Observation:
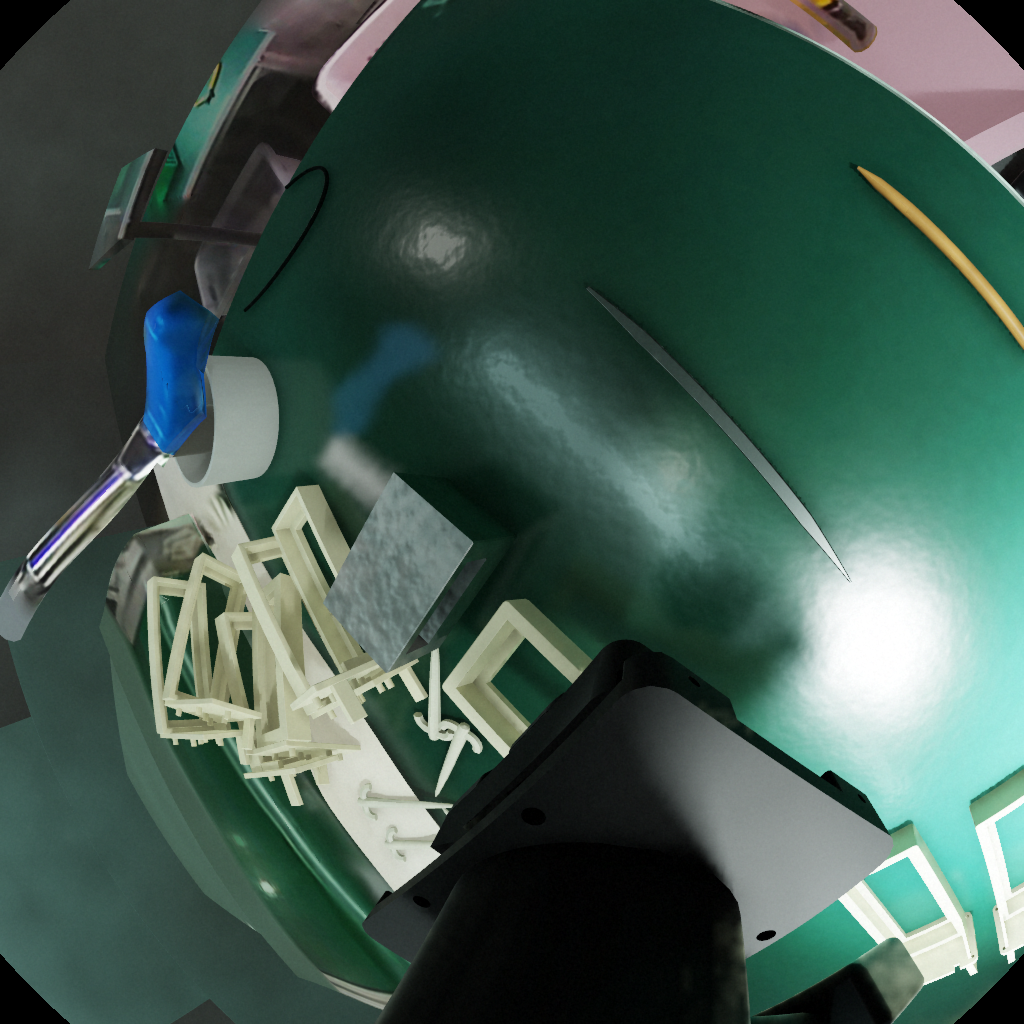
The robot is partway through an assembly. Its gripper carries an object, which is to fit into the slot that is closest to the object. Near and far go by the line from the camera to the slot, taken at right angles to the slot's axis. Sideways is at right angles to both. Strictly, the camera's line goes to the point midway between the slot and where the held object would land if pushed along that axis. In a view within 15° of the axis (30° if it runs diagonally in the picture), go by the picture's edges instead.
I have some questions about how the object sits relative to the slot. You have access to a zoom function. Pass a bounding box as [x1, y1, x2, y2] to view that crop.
[360, 560, 570, 770]
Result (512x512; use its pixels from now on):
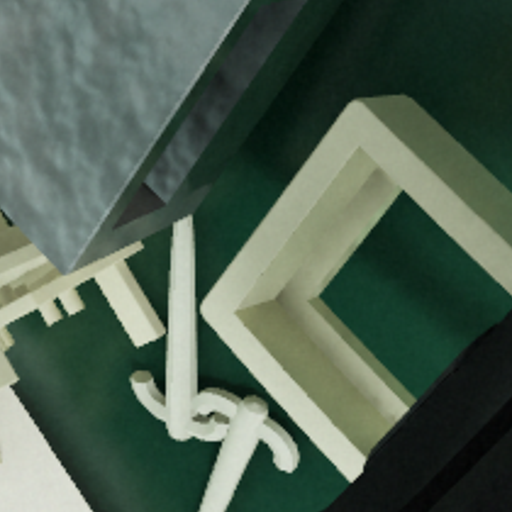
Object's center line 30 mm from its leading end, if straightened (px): [427, 316]
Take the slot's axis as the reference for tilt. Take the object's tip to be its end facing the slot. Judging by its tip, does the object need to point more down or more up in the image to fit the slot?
down
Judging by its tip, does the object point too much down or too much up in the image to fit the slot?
up
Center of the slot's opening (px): [208, 115]
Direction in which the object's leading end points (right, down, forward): [-0.67, -0.58, 0.47]
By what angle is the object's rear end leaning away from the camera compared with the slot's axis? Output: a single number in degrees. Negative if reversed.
-10
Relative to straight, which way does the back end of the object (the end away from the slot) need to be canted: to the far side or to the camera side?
Far side
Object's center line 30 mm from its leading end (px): [414, 324]
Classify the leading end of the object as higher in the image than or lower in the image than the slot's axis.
Lower
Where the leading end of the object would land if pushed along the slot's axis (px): [206, 118]
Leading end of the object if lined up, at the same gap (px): [300, 199]
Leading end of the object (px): [297, 202]
